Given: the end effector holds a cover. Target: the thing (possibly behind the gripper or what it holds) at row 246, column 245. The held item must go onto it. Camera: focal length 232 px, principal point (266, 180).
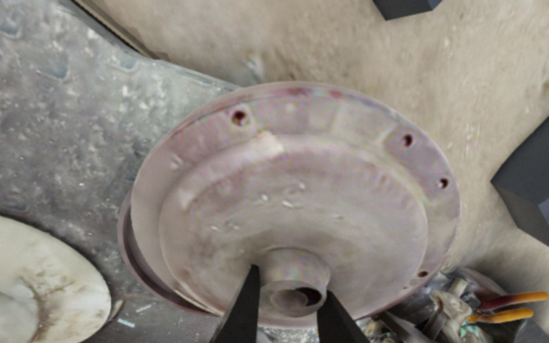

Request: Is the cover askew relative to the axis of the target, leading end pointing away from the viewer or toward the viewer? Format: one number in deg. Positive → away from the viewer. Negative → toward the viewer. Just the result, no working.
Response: -3
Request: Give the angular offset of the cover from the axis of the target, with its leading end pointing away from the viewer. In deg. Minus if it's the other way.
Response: -3
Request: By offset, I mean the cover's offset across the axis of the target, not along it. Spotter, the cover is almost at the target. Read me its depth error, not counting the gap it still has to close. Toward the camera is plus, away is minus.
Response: +31 mm
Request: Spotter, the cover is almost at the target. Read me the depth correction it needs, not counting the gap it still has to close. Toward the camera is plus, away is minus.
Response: -31 mm
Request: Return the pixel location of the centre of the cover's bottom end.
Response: (287, 232)
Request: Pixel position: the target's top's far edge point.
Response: (260, 314)
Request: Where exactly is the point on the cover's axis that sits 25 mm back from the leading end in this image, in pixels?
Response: (287, 261)
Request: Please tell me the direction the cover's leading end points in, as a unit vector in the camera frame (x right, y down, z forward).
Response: [0.05, -0.54, 0.84]
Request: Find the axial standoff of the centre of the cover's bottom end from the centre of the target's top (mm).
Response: 25
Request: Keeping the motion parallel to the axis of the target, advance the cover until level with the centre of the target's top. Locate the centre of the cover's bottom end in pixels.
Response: (280, 211)
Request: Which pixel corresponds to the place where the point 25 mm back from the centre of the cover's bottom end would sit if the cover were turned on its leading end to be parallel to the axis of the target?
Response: (294, 259)
